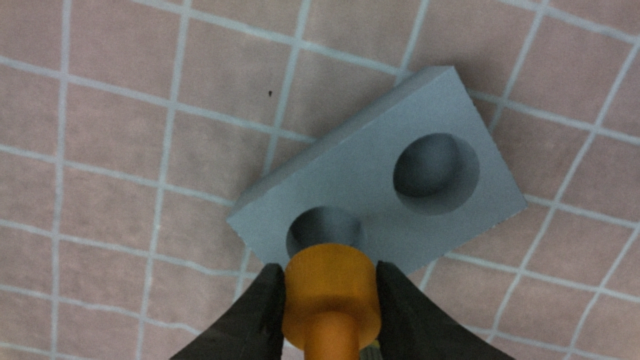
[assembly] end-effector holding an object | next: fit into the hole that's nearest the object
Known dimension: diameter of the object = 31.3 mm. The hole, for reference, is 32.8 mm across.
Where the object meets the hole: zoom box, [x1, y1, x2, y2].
[190, 120, 430, 360]
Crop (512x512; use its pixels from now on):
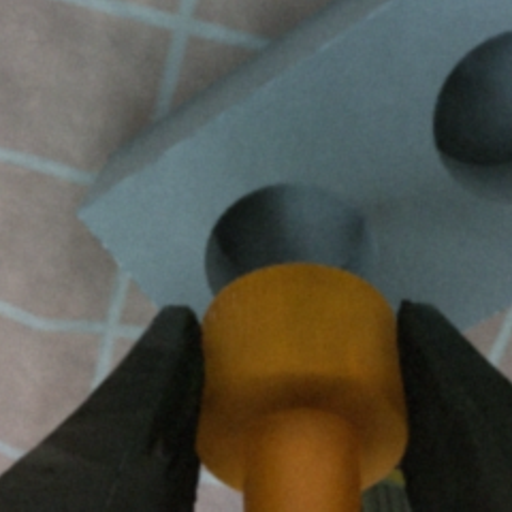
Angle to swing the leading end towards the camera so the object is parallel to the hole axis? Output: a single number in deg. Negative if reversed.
-13
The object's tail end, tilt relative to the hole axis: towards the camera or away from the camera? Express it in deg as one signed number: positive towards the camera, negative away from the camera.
-13
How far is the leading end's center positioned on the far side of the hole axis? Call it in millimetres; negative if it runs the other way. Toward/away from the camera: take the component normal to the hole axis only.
0.6
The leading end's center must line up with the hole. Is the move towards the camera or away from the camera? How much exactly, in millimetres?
Towards, 0.6 mm
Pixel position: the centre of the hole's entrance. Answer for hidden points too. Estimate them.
(291, 263)
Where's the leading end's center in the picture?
(298, 335)
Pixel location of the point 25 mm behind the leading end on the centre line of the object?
(303, 482)
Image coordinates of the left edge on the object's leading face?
(200, 338)
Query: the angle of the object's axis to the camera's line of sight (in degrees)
48°
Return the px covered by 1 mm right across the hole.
5.3
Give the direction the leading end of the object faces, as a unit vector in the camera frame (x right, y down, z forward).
[0.00, -0.52, 0.85]
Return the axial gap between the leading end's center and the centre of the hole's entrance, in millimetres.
22.3 mm
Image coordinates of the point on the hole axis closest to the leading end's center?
(295, 332)
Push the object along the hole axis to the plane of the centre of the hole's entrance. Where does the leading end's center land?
(294, 266)
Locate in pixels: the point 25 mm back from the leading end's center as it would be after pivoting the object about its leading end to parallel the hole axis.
(305, 449)
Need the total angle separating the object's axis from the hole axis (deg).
14°
